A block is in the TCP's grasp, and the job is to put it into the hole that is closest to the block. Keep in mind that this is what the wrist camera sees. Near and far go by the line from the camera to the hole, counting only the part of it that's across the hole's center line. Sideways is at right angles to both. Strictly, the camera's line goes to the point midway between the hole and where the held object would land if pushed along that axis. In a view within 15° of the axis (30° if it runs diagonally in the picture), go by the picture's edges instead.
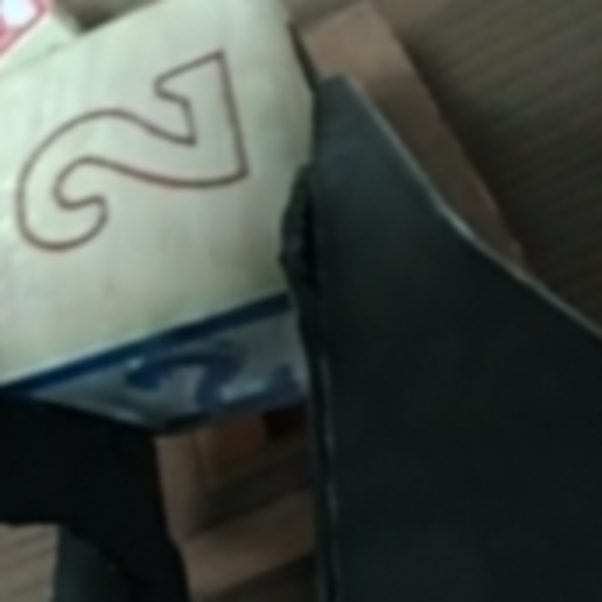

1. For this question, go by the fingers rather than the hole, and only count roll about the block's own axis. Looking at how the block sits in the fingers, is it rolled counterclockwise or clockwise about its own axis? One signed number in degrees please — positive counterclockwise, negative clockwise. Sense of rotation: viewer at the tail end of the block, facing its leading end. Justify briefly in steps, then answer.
Across its leading end, its midline runs from [151, 318] to [375, 244]
Square in the fingers, that would run from [152, 319] to [375, 244]
So it's rolled about 0°
=> 0
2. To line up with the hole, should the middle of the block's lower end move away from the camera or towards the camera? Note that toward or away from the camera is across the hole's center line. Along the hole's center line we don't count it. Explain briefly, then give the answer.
Leading end at [259, 283], hole at [292, 311]
Gap along the axis ≈ 15.3 mm
Pushed straight in, it lands at [310, 328]
Its miss has a component of 25.0 px towards the camera
Scale that way ≈ 6.09 px/mm
Offset = 25.0 / 6.09 = 4.1 mm
=> Away
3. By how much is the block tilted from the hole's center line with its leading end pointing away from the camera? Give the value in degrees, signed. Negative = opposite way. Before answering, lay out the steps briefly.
Leading end at [259, 283]
30 mm back along its center line: [122, 162]
If it were straight, that would be at [94, 137]
The difference has a component of 33.9 px towards the camera
At about 7.56 px/mm, that's 33.9 / 7.56 = 4.5 mm
Its tail end leans asin(4.5 / 30) = 9° that way, so its leading end points away from the camera
=> 9
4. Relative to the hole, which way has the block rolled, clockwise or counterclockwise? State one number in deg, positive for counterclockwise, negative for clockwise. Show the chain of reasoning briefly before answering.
Across its leading end, its midline runs from [151, 318] to [375, 244]
Matched to the hole, that would run from [154, 333] to [370, 229]
So it's rolled about 8° clockwise
=> -8
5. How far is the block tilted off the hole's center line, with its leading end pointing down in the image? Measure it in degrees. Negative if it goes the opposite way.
0
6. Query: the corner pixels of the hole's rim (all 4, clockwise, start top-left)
[178, 272], [354, 176], [440, 362], [222, 463]
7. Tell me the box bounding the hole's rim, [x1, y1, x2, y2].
[178, 176, 440, 463]
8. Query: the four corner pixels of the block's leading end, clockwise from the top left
[139, 213], [345, 137], [411, 371], [166, 440]
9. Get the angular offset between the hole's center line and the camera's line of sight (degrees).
34
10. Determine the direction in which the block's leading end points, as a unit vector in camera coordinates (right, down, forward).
[0.33, 0.34, 0.88]
